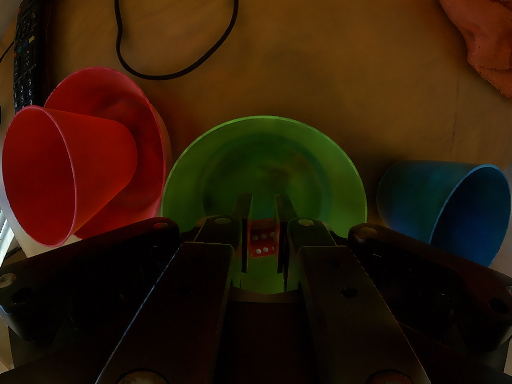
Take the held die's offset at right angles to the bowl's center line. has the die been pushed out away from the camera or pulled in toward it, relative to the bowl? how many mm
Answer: pulled in toward the camera, 1 mm
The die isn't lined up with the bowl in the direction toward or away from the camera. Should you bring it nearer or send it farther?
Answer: Farther
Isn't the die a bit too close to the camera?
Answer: Yes
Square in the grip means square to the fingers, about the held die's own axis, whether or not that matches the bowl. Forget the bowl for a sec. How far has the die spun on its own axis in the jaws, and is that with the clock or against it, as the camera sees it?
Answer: 13 degrees against the clock
